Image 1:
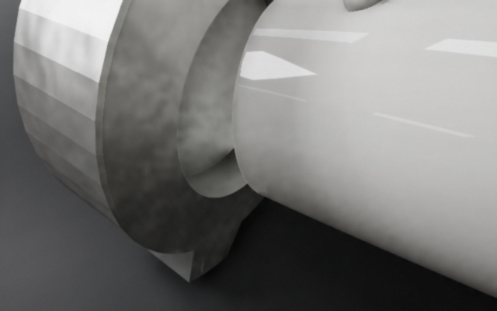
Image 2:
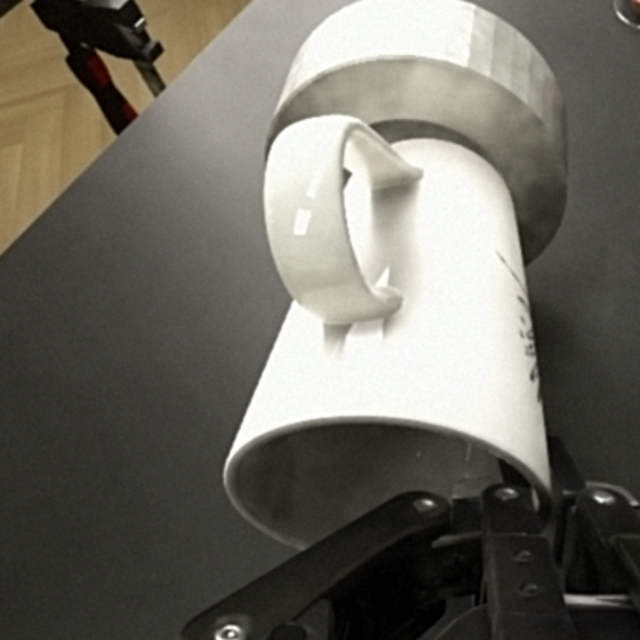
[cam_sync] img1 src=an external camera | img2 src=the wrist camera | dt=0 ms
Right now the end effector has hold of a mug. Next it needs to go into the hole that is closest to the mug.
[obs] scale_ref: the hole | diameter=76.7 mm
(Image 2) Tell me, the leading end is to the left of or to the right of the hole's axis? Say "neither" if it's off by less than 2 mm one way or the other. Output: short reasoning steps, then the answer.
Leading end at [428, 220], hole at [415, 202]
Gap along the axis ≈ 10.0 mm
Pushed straight in, it lands at [430, 202]
Its miss has a component of 15.1 px right
Scale that way ≈ 2.46 px/mm
Offset = 15.1 / 2.46 = 6.1 mm
Final answer: Right
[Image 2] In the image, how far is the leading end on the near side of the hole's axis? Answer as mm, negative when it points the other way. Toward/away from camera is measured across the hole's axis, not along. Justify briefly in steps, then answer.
Image 2: leading end at [428, 220], hole at [415, 202]
Image 1: leading end at [290, 100], hole at [256, 99]
Let g be the gap along the axis, d the offset away from image 2's camera, and s the offset to the right in image 2
s ≈ 6.2 mm
In image 2 it looks 6.0 mm out along the axis: 0.71 g + 0.71 d - 0.01 s = 6.0
In image 1 it looks -3.9 mm across the axis (down is positive): 0.91 d - 0.41 s = -3.9
Solving: g = 10.0 mm, d = -1.5 mm
Final answer: 1.5
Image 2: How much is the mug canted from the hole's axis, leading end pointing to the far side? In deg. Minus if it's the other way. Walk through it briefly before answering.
If it were straight, the mug would be seen about 46° from end-on
It's seen about 35° from end-on
Its rear end leans 46 - 35 = 11° to the near side, so its leading end points to the far side
Final answer: 11
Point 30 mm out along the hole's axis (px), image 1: [335, 129]
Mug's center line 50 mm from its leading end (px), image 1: [455, 124]
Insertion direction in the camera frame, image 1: [-0.81, -0.39, 0.45]
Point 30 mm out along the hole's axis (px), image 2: [405, 259]
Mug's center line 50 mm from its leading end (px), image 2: [416, 307]
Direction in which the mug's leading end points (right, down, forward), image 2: [0.07, -0.79, 0.61]
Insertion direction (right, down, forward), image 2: [0.10, -0.89, 0.45]
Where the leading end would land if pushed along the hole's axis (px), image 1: [266, 91]
